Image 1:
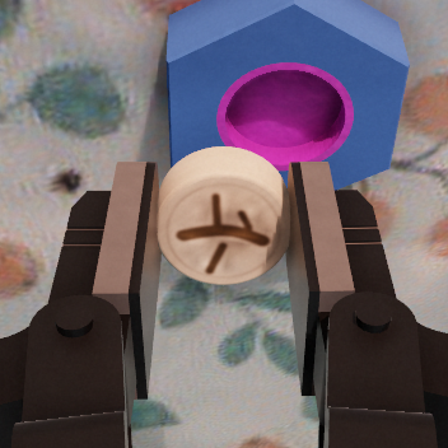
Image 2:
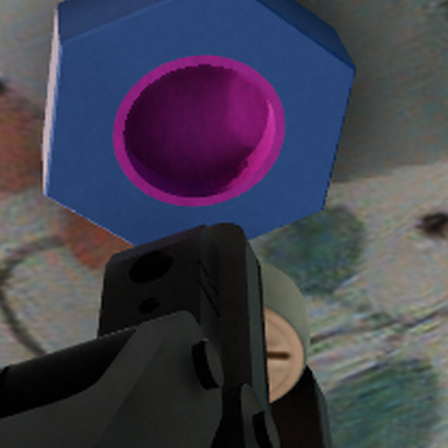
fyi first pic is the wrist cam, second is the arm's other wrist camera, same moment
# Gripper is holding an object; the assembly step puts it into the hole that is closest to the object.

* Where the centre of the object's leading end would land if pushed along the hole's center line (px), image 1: (222, 100)
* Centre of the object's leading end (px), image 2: (228, 312)
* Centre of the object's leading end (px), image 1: (223, 202)
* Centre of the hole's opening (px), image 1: (285, 119)
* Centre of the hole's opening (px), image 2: (200, 133)
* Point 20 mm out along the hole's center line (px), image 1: (291, 181)
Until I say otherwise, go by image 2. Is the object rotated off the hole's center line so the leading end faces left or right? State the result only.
Right
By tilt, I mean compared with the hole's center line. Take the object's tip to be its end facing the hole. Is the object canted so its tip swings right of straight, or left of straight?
Right
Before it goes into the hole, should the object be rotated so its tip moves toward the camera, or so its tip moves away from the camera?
It should be rotated so its tip moves away from the camera.
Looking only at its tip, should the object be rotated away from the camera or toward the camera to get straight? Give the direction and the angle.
Away from the camera, 2.6°
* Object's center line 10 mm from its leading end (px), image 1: (223, 232)
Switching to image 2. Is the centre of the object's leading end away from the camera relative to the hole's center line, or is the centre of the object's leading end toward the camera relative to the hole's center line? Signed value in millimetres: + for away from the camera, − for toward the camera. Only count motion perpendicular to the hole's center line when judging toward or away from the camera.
14
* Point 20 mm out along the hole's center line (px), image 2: (216, 194)
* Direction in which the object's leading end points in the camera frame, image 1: [-0.07, -0.54, 0.84]
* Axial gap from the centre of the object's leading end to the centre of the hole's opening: 31 mm
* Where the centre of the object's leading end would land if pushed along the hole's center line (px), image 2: (202, 204)
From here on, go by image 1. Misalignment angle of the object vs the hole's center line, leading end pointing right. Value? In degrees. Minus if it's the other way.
-0.3
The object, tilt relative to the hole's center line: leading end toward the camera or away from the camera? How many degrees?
Away, 11.7°
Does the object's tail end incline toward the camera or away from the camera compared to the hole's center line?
Toward
